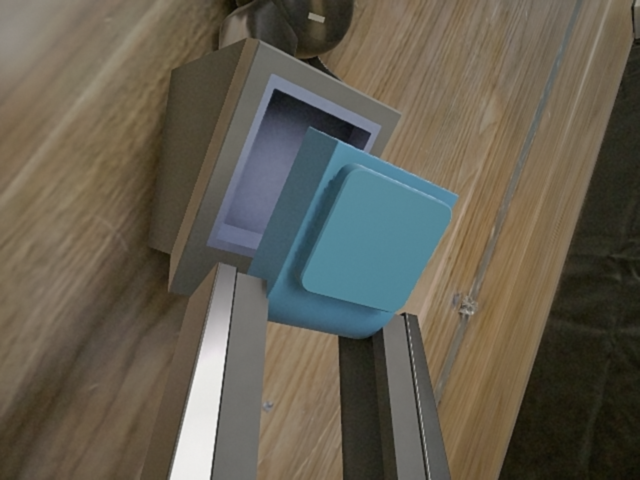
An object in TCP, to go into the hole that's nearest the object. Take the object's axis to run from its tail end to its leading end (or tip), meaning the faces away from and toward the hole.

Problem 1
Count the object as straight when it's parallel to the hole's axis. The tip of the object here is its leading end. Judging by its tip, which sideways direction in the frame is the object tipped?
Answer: Left

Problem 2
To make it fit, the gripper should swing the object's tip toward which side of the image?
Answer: Right

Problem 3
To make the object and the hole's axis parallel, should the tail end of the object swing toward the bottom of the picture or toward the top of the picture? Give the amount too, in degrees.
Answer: down, 4 degrees

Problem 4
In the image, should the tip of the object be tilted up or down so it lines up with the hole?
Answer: up

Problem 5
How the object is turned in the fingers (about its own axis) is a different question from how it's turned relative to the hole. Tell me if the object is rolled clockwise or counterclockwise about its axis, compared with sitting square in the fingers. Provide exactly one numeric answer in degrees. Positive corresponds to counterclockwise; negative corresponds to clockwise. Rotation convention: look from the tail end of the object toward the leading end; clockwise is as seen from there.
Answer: 1

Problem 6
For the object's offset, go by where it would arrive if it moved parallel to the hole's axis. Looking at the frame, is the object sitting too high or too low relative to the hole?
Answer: Too low

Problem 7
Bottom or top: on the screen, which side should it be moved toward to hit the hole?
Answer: top

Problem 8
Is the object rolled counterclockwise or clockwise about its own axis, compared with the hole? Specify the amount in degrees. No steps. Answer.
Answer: clockwise, 1 degree

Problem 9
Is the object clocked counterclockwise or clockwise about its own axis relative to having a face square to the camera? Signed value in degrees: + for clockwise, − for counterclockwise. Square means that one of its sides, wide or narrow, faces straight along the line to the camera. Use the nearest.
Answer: -28

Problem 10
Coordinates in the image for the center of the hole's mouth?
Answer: [293, 186]

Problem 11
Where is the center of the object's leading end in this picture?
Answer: [324, 238]

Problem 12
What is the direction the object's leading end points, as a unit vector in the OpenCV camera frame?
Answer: [-0.32, -0.39, 0.87]

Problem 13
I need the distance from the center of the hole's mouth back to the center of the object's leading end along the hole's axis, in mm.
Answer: 31.2 mm

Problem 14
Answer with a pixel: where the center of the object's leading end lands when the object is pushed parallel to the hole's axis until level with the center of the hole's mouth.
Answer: [296, 195]
